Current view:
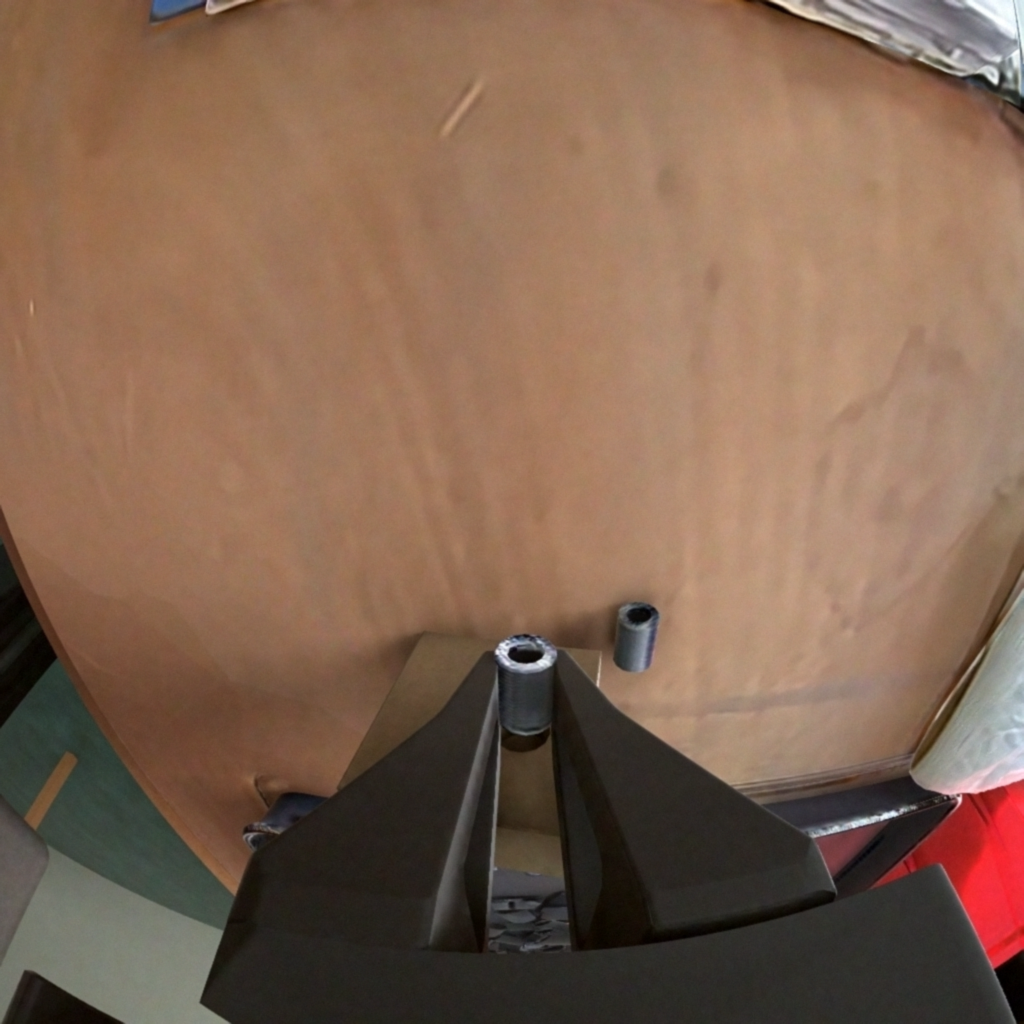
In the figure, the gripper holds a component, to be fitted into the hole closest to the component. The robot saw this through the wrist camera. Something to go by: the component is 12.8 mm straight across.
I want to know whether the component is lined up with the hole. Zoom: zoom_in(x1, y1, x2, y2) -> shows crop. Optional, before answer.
zoom_in(440, 600, 700, 860)
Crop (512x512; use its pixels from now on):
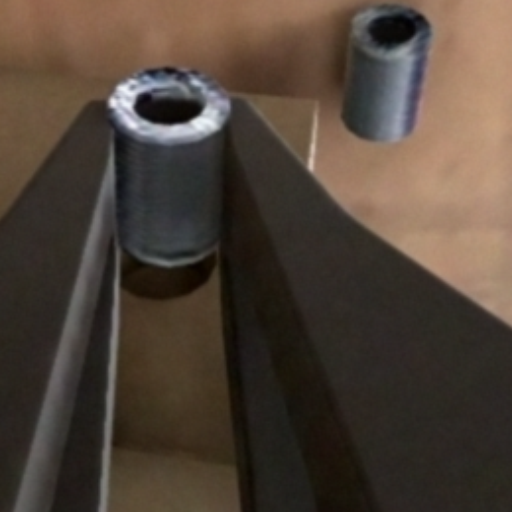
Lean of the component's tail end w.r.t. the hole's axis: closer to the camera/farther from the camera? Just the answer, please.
farther
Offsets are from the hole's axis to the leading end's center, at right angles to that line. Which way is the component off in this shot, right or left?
It's off to the right.
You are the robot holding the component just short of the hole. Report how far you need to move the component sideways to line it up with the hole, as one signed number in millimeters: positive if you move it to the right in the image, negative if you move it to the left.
-1.1 mm
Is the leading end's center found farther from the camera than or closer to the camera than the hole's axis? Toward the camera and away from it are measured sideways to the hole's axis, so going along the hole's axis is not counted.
closer
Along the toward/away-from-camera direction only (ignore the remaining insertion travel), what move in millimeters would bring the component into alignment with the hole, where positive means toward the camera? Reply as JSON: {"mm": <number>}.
{"mm": -9.0}
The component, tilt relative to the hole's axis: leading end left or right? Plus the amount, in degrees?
2 degrees left
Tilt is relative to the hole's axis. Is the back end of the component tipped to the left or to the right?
right
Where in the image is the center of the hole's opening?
(161, 255)
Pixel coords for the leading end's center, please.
(168, 228)
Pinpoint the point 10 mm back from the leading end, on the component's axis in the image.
(168, 163)
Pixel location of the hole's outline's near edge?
(163, 300)
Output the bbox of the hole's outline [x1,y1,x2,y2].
[105, 213, 217, 300]
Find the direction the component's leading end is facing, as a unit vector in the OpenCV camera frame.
[0.02, 0.92, 0.39]
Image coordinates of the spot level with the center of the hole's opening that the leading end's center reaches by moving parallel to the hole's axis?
(173, 310)
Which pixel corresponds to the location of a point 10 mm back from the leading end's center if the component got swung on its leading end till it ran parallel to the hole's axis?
(165, 168)
